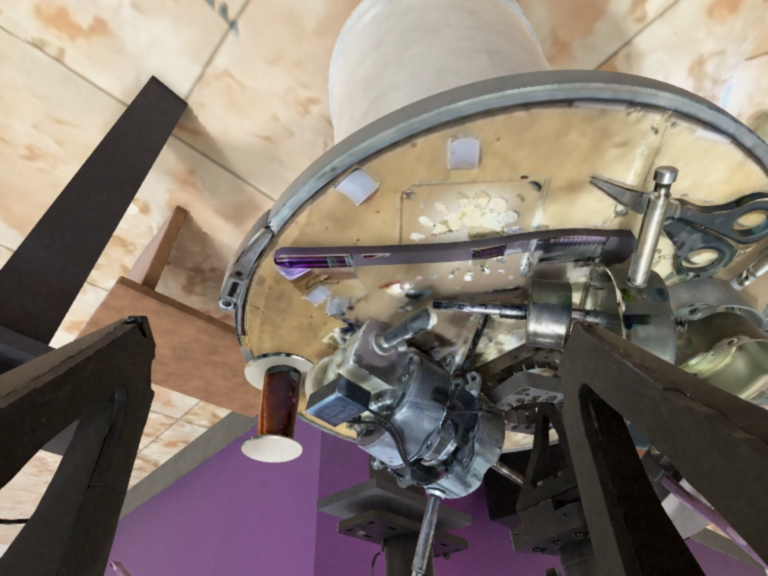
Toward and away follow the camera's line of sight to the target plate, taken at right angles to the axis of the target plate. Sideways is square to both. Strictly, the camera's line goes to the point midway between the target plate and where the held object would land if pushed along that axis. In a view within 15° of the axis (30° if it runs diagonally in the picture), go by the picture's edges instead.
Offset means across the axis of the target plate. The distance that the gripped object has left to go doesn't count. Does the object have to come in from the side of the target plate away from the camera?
Yes

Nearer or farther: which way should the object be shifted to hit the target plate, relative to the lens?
Nearer

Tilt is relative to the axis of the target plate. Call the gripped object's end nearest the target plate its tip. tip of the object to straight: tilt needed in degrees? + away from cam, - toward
+5°

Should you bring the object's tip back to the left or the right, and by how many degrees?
The left, 3°

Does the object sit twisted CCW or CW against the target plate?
It sits twisted 23° CCW.

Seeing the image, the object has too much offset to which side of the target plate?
The left

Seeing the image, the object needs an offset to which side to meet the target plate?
The right

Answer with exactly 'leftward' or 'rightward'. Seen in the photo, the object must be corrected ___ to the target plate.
rightward
